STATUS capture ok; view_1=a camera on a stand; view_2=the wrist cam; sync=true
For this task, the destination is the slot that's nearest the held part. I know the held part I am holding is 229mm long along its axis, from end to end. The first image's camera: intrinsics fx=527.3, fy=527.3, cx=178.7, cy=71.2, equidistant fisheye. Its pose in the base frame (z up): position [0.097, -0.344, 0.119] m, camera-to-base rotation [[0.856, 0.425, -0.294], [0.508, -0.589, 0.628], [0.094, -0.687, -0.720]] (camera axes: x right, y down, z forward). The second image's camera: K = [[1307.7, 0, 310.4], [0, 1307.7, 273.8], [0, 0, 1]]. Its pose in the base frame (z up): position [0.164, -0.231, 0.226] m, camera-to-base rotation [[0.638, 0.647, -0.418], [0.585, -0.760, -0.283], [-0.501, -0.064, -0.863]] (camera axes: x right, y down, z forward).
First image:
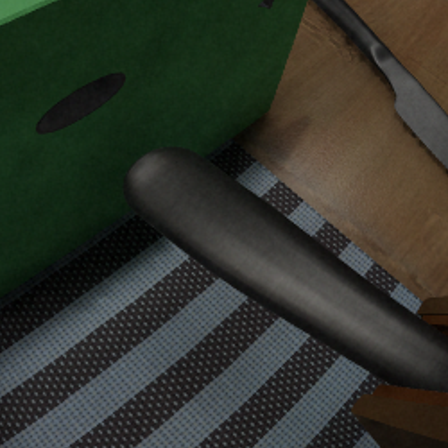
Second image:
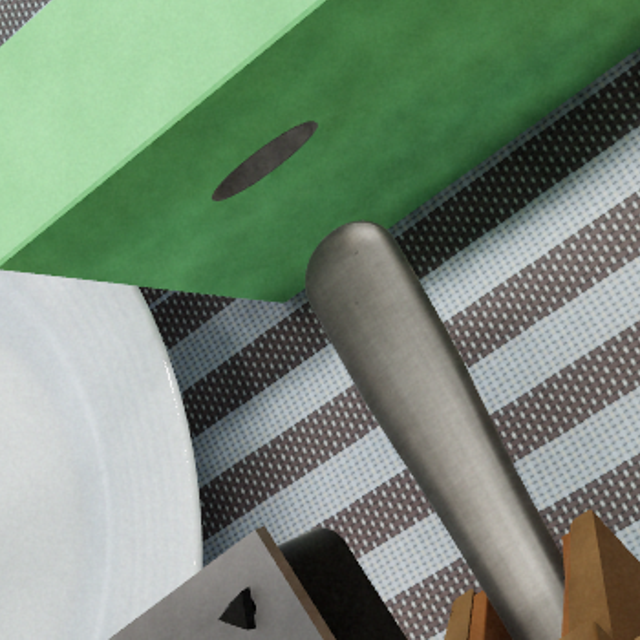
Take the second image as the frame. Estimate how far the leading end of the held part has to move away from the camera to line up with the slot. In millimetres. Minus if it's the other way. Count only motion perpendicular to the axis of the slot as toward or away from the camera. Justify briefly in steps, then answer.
The second image: leading end at (331, 234), slot at (263, 162)
The first image: leading end at (139, 160), slot at (82, 102)
Let g be the gap along the axis, d the offset away from the second image's camera, and s the offset to the right in the second image
s ≈ 4.5 mm
In the second image it looks 16.9 mm out along the axis: 0.91 g + 0.41 d = 16.9
In the first image it looks 0.2 mm across the axis (right is positive): -0.74 d + 0.67 s = 0.2
Solving: g = 16.9 mm, d = 3.8 mm
So: -3.8
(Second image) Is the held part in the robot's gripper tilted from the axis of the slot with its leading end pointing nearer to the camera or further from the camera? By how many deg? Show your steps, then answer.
If it were straight, the held part would be seen about 70° from end-on
It's seen about 62° from end-on
Its rear end leans 70 - 62 = 8° nearer to the camera, so its leading end points further from the camera
So: 8° further
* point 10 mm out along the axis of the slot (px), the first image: (110, 131)
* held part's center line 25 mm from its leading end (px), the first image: (228, 228)
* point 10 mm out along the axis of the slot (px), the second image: (288, 207)
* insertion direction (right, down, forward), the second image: [-0.44, -0.84, 0.32]
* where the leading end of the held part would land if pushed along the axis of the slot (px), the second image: (289, 157)
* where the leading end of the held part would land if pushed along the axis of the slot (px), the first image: (92, 112)
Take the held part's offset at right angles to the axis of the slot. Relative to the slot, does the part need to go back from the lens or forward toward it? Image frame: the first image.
Forward toward the lens, 5.8 mm.
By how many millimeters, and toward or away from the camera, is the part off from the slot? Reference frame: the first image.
5.8 mm away from the camera.
